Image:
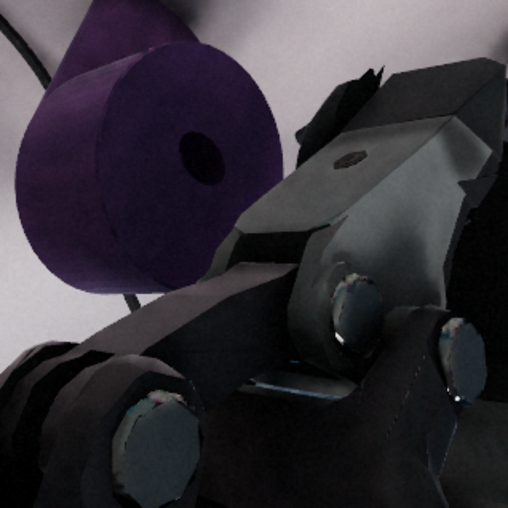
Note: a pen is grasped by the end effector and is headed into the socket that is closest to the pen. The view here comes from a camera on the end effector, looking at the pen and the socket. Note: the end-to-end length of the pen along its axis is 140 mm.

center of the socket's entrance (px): (202,158)
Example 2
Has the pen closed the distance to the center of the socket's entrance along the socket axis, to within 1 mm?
no
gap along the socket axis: 22 mm
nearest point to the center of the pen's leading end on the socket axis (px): (273,144)
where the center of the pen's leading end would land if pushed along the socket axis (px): (231,153)
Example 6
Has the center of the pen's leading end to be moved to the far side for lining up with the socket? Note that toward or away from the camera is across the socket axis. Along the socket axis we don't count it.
no
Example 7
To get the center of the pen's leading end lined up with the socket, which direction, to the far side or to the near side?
near side
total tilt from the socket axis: 4.8 degrees
